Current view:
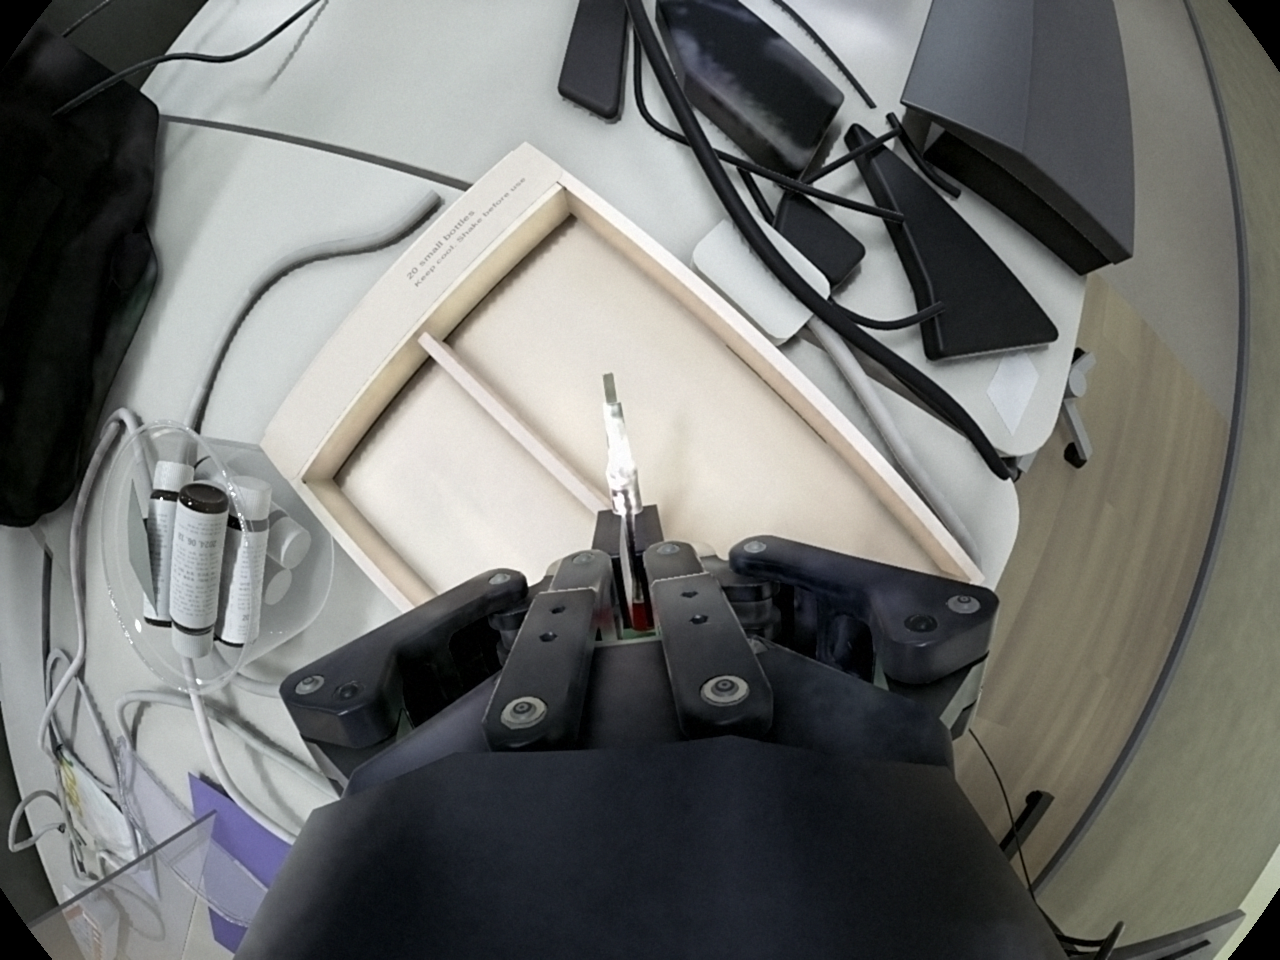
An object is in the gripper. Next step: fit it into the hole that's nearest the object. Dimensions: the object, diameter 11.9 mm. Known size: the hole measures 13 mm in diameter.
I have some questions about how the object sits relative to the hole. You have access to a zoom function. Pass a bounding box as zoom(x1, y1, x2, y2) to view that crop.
zoom(570, 510, 770, 710)
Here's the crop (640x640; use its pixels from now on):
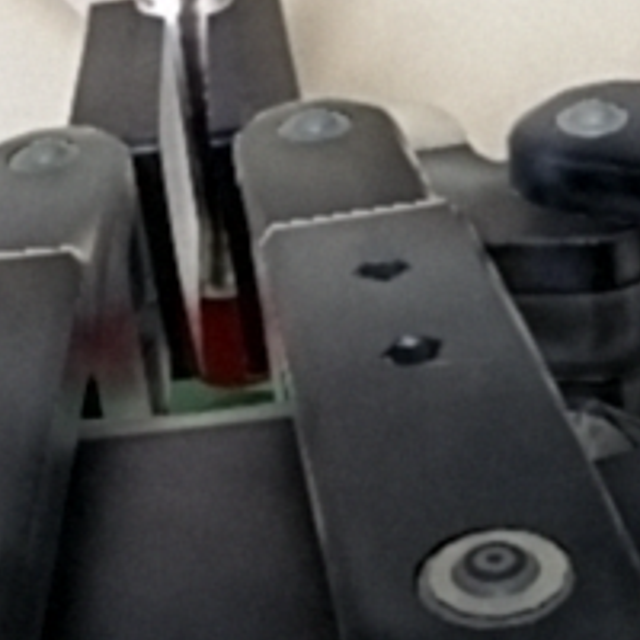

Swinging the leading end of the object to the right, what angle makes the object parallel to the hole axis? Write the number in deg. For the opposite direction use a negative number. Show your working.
Leading end at (242,369)
30 mm back along its center line: (201,104)
If it were straight, that would be at (202,104)
The difference has a component of 1.0 px to the left
At about 10.56 px/mm, that's 1.0 / 10.56 = 0.1 mm
Its tail end leans asin(0.1 / 30) = 0° that way
=> 0

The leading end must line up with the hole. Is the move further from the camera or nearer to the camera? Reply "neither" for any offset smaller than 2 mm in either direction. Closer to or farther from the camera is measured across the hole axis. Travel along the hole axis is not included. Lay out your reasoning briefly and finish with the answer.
Leading end at (242,369), hole at (250,425)
Gap along the axis ≈ 4.8 mm
Pushed straight in, it lands at (247,407)
Its miss has a component of 17.9 px further from the camera
Scale that way ≈ 5.37 px/mm
Offset = 17.9 / 5.37 = 3.3 mm
=> Nearer
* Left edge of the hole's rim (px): (186,434)
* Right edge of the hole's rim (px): (313,415)
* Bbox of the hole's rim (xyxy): [186, 389, 313, 463]
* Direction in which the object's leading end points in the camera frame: [0.13, 0.95, 0.28]
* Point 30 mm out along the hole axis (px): (210,164)
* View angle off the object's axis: 58 deg
